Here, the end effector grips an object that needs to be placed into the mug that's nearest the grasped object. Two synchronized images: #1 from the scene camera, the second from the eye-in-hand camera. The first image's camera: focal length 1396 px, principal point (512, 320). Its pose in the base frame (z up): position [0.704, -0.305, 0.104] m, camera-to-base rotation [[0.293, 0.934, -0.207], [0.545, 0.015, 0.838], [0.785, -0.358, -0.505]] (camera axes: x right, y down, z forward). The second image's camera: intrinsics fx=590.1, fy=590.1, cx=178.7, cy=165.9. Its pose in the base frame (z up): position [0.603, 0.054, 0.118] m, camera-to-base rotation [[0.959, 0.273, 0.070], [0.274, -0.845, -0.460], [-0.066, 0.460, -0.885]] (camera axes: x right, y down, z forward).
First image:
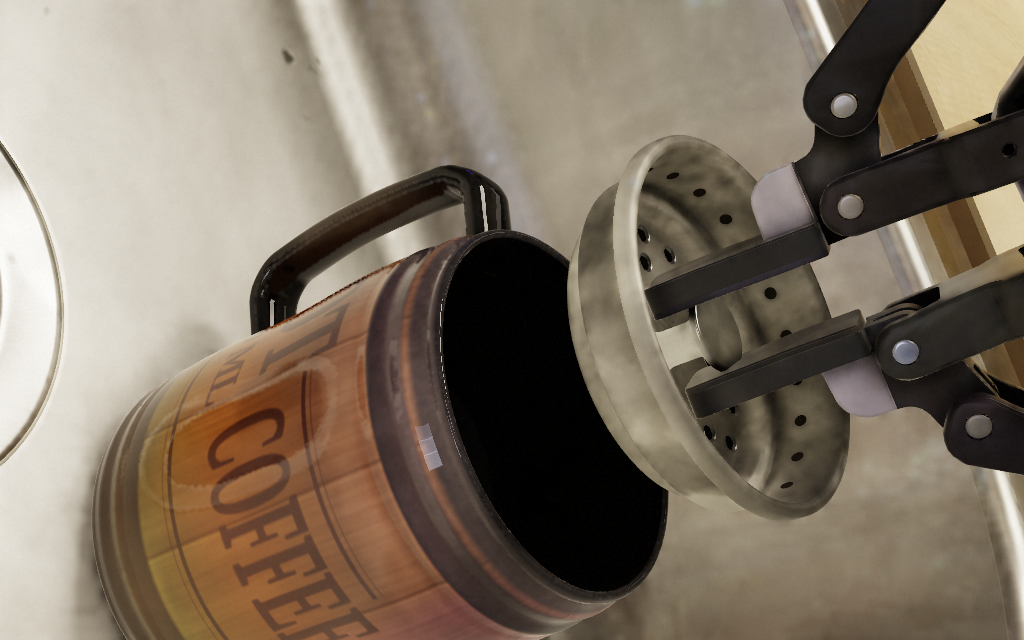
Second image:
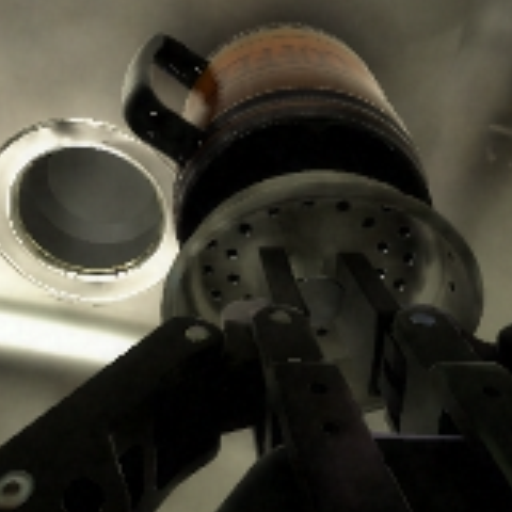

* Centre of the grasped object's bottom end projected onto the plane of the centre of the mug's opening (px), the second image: (297, 220)
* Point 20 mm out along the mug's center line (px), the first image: (639, 377)
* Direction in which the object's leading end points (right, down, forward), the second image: [0.05, -0.52, 0.85]
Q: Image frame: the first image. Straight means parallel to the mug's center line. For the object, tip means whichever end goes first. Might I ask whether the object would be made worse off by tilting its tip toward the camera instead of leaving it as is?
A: No
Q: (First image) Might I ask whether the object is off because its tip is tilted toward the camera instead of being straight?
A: No
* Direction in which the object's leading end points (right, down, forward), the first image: [-0.76, 0.32, 0.56]
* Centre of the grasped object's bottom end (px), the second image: (305, 262)
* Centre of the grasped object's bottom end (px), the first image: (654, 355)
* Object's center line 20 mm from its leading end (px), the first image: (734, 324)
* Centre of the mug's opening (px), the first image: (563, 408)
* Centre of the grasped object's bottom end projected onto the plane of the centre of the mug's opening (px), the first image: (569, 390)
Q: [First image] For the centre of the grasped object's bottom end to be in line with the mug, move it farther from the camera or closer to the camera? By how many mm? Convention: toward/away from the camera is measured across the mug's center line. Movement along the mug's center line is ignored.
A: Closer, 5 mm
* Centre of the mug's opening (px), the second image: (303, 235)
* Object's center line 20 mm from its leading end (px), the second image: (315, 312)
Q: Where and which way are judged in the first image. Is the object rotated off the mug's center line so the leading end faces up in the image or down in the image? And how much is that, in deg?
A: Up, 1°
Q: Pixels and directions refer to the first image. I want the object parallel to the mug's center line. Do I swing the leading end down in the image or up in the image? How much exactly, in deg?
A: Down, 1°
